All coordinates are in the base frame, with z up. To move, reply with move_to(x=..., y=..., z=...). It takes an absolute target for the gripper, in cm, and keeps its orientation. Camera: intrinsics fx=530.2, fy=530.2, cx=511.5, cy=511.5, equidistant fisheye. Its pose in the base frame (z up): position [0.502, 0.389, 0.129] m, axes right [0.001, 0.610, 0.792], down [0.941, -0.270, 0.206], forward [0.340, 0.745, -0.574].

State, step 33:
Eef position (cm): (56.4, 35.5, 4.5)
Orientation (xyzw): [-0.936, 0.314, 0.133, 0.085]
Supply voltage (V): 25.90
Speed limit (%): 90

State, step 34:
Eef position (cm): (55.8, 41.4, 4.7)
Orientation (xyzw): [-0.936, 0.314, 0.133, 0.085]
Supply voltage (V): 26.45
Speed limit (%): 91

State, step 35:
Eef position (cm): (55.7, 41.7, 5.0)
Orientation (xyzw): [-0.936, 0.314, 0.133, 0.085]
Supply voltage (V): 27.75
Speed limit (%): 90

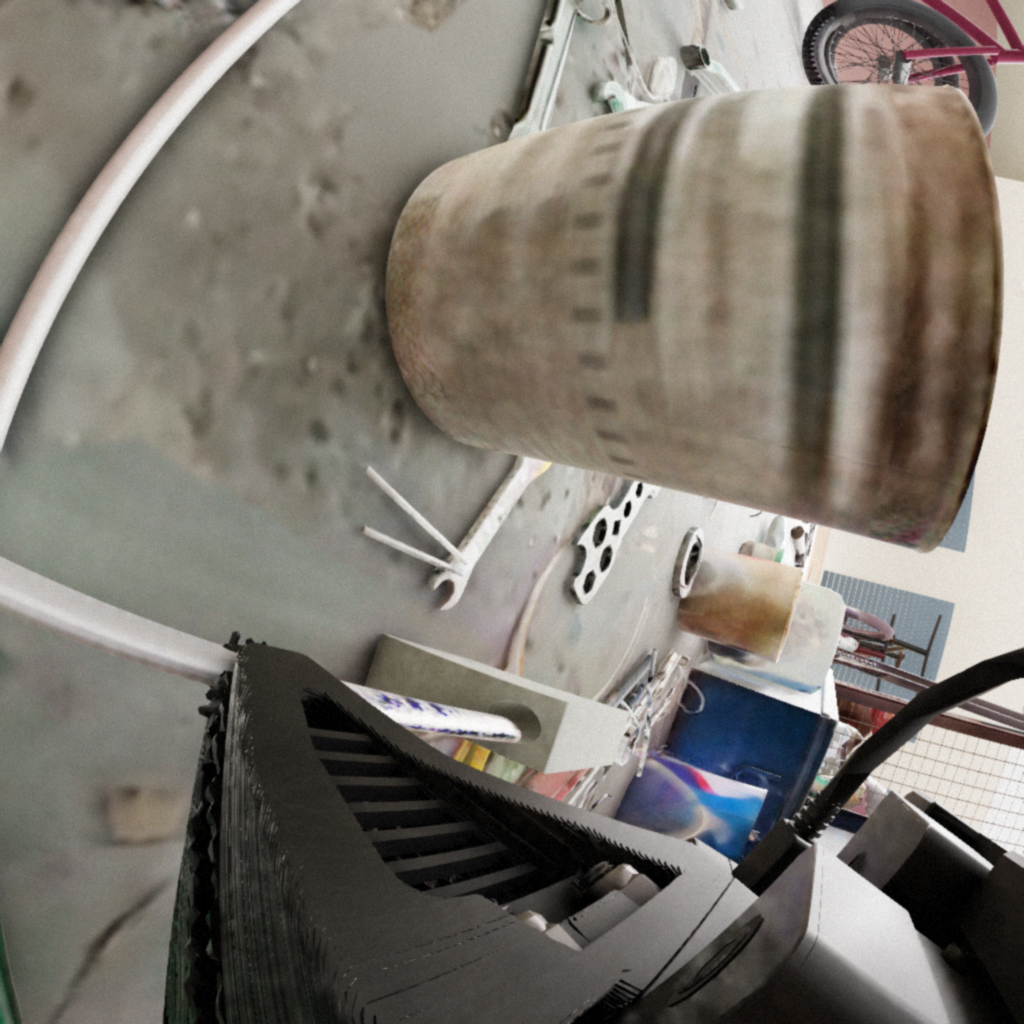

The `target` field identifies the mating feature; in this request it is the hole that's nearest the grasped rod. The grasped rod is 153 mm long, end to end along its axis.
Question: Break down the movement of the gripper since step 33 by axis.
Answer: (-0.7, 6.2, 0.5)
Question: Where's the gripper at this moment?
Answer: (55.7, 41.7, 5.0)
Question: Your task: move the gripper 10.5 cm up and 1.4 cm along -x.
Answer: move_to(x=54.3, y=41.7, z=15.5)
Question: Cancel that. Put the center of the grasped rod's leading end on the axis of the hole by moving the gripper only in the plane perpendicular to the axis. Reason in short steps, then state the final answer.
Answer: Now at (55.7, 41.7, 5.0)
Move by (-0.2, 0.1, -0.1)
x: 55.7 - 0.2 = 55.5
y: 41.7 + 0.1 = 41.8
z: 5.0 - 0.1 = 4.9
Answer: move_to(x=55.5, y=41.8, z=4.9)
